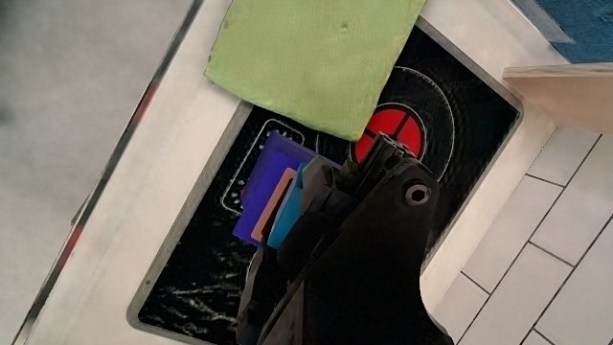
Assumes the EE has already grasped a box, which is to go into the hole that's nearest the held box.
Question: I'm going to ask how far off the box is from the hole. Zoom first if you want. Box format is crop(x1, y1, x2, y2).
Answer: crop(180, 80, 410, 310)
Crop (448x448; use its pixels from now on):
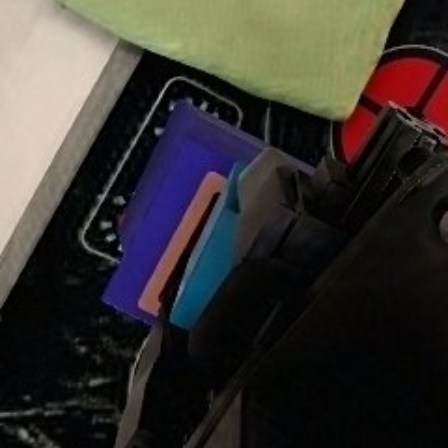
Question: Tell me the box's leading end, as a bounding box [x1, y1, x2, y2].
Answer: [187, 157, 353, 309]
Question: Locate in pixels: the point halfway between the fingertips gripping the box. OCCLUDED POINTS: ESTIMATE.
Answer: (259, 251)
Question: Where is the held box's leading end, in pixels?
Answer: (268, 236)
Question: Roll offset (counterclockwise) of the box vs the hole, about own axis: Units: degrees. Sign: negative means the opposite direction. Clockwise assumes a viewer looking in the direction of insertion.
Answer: 3
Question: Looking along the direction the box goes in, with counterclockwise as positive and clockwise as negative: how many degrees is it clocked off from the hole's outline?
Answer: 3°
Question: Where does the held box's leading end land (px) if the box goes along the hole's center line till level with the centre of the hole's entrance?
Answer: (268, 230)
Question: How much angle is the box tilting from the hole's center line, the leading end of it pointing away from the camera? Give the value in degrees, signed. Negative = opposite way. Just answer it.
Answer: -6
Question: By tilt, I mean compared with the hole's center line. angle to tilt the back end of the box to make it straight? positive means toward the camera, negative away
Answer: +6°
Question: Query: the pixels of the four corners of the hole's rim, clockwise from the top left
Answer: (216, 190), (337, 253), (272, 359), (155, 300)
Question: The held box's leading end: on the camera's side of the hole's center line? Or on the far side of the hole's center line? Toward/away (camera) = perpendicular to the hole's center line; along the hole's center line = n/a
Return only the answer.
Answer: camera's side
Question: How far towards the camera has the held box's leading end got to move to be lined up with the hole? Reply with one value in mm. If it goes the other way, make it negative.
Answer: -13.2
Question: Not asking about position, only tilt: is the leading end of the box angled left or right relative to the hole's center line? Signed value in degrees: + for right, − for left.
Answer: 1
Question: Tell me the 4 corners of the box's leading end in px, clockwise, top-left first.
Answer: (237, 157), (353, 210), (297, 309), (187, 261)
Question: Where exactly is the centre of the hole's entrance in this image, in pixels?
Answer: (245, 277)
